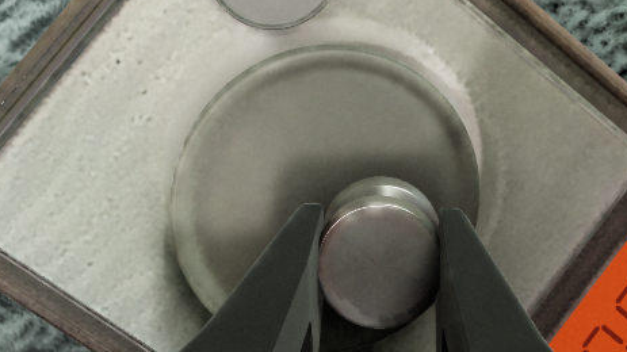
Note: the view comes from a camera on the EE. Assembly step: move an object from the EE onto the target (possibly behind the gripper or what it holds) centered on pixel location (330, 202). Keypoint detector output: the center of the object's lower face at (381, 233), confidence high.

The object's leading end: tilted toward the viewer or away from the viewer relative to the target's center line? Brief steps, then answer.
Leading end at (381, 233)
10 mm back along its center line: (379, 263)
If it were straight, that would be at (394, 264)
The difference has a component of 6.3 px toward the viewer
At about 7.24 px/mm, that's 6.3 / 7.24 = 0.9 mm
Its tail end leans asin(0.9 / 10) = 5° that way, so its leading end points away from the viewer
Answer: away
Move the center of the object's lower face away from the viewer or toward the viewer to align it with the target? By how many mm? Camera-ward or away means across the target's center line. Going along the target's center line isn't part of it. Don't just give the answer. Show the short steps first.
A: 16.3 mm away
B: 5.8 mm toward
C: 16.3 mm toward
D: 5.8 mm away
Leading end at (381, 233), target at (330, 202)
Gap along the axis ≈ 3.5 mm
Pushed straight on, it lands at (376, 223)
Its miss has a component of 37.4 px away from the viewer
Scale that way ≈ 6.49 px/mm
Offset = 37.4 / 6.49 = 5.8 mm
Answer: B
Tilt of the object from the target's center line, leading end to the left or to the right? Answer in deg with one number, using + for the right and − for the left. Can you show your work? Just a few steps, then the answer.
Leading end at (381, 233)
10 mm back along its center line: (379, 263)
If it were straight, that would be at (394, 264)
The difference has a component of 14.7 px to the left
At about 7.73 px/mm, that's 14.7 / 7.73 = 1.9 mm
Its tail end leans asin(1.9 / 10) = 11° that way, so its leading end points to the right
Answer: 11
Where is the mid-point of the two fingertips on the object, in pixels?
(380, 239)
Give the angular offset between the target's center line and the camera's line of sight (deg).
22
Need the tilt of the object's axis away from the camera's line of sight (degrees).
22
